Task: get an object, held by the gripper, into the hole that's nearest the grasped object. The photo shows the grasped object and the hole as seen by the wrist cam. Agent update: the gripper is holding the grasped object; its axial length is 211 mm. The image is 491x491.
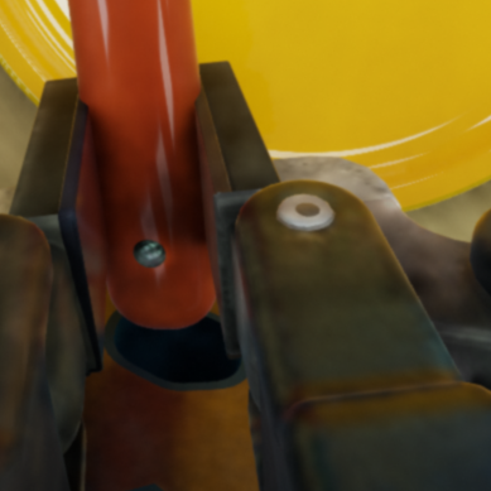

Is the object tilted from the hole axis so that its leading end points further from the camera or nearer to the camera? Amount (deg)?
Further, 4°

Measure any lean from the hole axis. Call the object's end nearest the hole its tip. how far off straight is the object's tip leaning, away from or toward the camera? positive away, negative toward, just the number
+4°

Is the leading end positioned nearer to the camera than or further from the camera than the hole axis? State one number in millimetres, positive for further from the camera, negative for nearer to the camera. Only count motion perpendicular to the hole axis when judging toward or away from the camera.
2.0

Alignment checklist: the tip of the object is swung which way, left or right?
right

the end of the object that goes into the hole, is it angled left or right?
right

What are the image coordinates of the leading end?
(167, 318)

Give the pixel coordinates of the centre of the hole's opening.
(178, 341)

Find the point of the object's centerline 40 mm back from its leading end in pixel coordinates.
(138, 82)

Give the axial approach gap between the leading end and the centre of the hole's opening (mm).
2.2 mm

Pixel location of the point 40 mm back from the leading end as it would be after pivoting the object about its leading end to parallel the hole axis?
(204, 79)

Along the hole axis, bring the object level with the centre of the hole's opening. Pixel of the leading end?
(166, 330)
